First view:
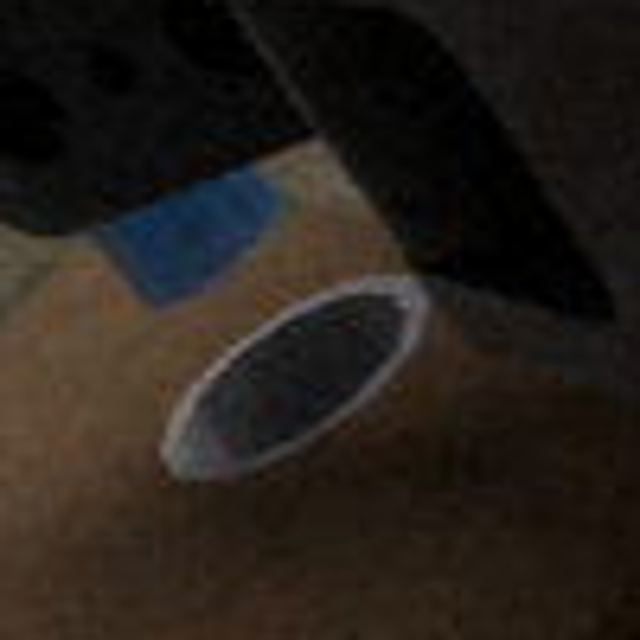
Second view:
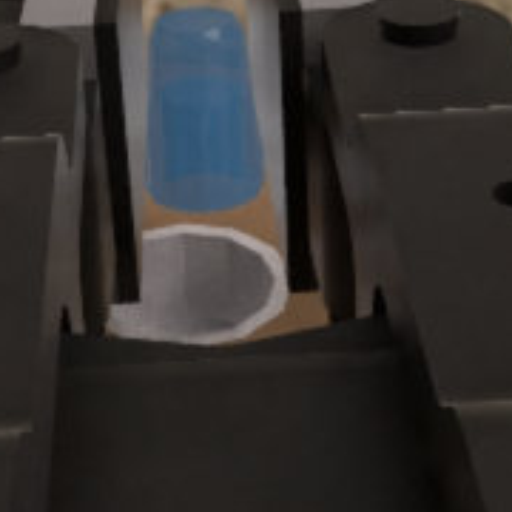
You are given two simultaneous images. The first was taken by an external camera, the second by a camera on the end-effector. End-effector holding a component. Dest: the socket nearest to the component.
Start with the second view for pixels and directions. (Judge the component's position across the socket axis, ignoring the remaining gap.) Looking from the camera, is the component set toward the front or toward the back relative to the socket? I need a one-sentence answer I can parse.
It is set toward the back.

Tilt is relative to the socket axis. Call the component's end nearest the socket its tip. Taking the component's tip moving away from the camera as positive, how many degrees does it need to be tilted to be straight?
8°

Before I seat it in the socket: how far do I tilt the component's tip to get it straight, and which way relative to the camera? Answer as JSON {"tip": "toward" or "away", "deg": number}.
{"tip": "away", "deg": 8}

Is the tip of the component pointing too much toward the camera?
Yes

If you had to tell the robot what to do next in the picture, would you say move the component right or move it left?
I'd say move it left.

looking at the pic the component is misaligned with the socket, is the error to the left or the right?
to the right
